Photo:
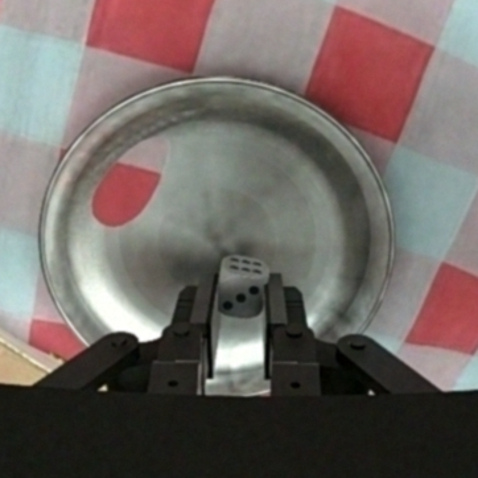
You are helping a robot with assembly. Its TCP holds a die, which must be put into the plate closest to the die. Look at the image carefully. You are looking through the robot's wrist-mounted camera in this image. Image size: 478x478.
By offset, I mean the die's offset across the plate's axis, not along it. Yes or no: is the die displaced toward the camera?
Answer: No
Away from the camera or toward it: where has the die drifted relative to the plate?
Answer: Away from it
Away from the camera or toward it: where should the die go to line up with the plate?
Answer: Toward it
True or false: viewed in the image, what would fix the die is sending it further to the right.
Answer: False
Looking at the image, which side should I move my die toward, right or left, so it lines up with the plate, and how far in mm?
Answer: Left, 10.3 mm
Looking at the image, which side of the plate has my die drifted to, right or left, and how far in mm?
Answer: Right, 10.3 mm
